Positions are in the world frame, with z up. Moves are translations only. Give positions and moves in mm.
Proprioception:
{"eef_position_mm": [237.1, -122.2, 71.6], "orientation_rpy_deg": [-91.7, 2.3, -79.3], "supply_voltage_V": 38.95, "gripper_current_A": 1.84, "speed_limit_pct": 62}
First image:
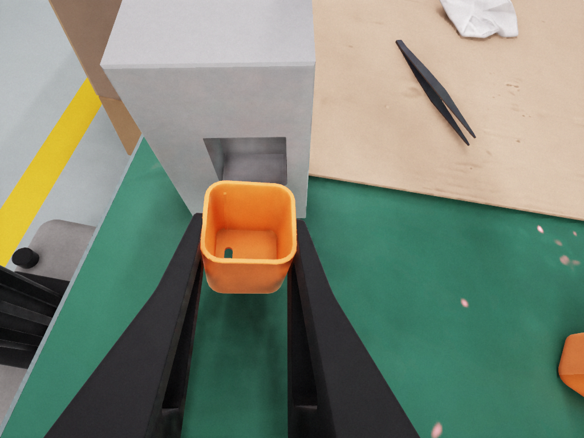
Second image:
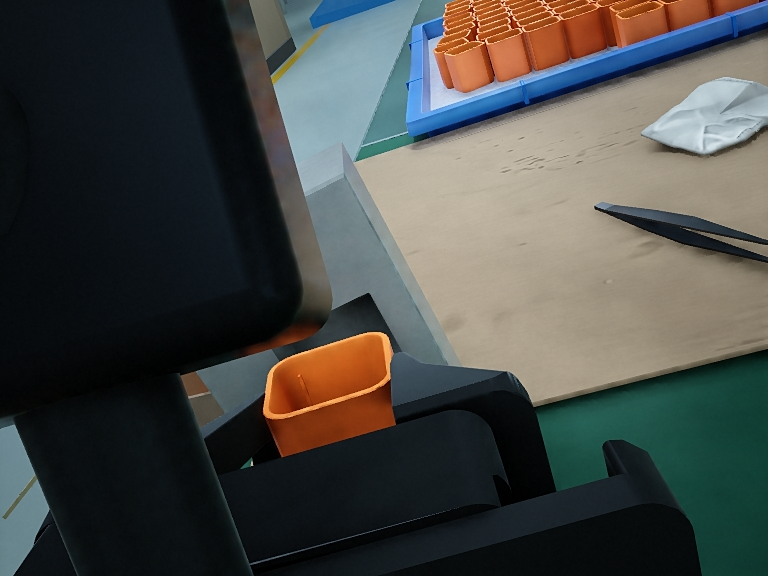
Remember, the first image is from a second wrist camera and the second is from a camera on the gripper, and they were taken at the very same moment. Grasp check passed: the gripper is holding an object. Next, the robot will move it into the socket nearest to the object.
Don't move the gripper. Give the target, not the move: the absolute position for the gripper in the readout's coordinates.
[237.1, -122.2, 71.6]
